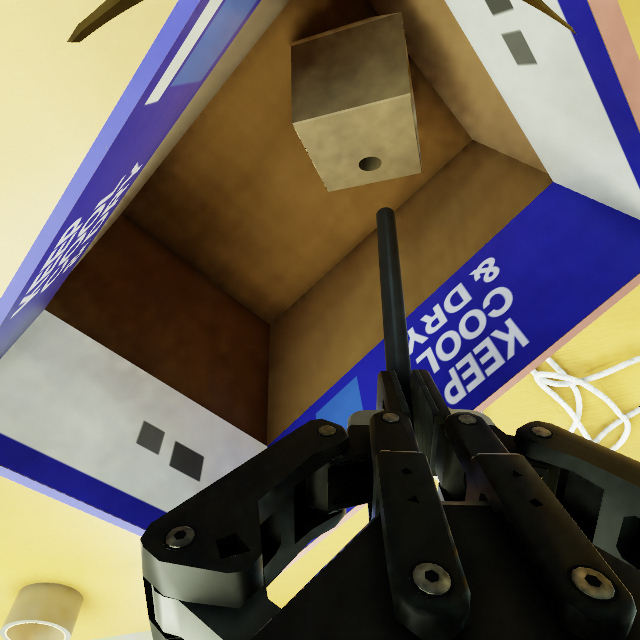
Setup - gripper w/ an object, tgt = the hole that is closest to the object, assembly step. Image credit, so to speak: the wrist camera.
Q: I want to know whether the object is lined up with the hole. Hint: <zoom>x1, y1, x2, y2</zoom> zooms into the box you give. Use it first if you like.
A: <zoom>310, 110, 500, 300</zoom>
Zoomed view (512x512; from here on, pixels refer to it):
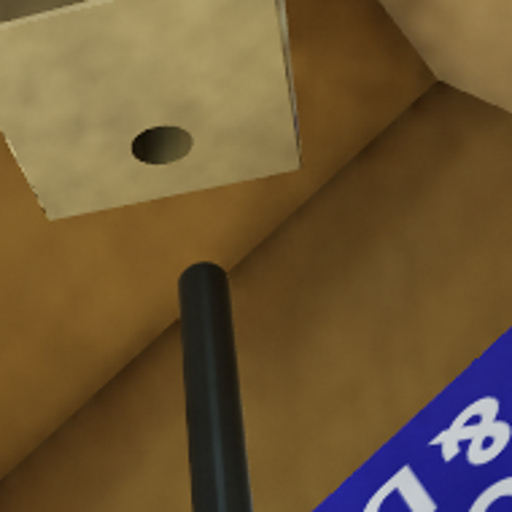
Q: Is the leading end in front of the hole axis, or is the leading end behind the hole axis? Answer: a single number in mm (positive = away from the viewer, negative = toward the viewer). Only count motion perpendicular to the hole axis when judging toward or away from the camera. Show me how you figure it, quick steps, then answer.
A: Leading end at (202, 274), hole at (162, 145)
Gap along the axis ≈ 33.0 mm
Pushed straight in, it lands at (190, 128)
Its miss has a component of 13.4 px toward the viewer
Scale that way ≈ 3.11 px/mm
Offset = 13.4 / 3.11 = 4.3 mm
Answer: -4.3
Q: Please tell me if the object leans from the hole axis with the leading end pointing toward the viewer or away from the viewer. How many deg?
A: 16° away
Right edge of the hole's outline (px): (193, 141)
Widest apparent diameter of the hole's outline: 63 px
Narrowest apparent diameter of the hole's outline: 38 px
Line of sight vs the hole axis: 54°
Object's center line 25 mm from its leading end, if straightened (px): (212, 393)
